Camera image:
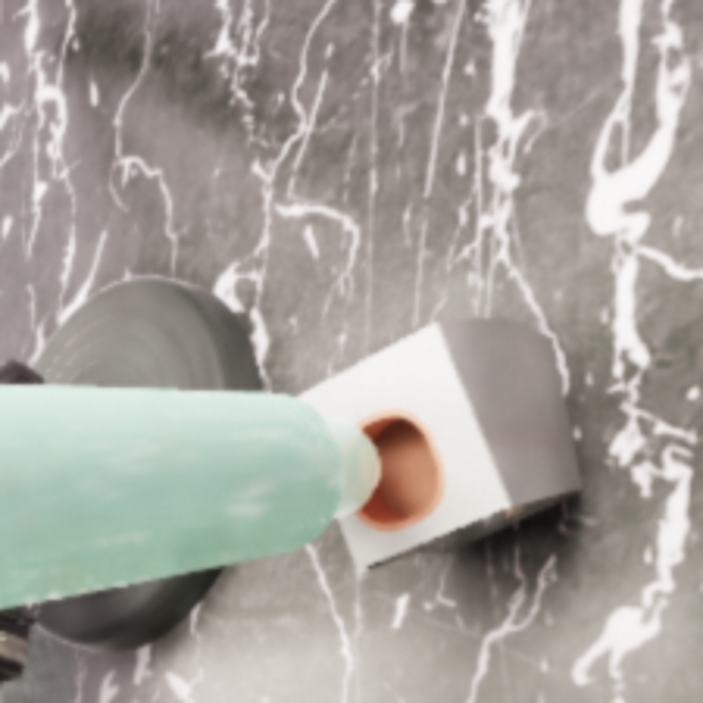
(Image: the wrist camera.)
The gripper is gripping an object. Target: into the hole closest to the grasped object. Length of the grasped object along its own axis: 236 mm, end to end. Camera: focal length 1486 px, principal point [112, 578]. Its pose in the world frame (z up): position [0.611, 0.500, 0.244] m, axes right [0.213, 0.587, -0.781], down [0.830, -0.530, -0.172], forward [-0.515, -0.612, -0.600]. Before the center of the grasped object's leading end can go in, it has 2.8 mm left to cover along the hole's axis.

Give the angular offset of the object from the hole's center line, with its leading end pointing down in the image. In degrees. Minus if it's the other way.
3
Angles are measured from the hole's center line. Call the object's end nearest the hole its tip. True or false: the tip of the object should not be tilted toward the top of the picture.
False
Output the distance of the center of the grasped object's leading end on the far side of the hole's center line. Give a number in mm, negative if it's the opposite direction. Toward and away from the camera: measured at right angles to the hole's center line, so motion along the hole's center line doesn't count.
9
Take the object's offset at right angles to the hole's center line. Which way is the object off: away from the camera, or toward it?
away
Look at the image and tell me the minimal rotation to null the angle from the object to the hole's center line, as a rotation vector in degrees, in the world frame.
[7, -1, -3]
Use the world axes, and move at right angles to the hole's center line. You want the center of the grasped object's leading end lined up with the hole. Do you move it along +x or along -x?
+x
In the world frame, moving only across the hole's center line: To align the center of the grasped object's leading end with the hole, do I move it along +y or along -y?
+y
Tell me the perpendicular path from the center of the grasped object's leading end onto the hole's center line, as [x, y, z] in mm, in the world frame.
[5.4, 6.7, -2.2]
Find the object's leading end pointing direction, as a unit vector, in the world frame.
[-0.39, -0.13, -0.91]
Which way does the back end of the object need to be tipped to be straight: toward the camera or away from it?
The back end needs to be tipped away from the camera.
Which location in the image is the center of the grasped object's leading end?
[347, 467]
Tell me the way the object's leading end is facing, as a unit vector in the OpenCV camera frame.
[0.55, -0.10, 0.83]
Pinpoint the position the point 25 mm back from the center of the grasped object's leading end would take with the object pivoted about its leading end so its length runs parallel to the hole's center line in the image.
[284, 480]
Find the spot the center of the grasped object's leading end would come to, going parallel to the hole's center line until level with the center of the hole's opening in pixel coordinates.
[354, 466]
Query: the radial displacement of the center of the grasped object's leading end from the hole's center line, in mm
9
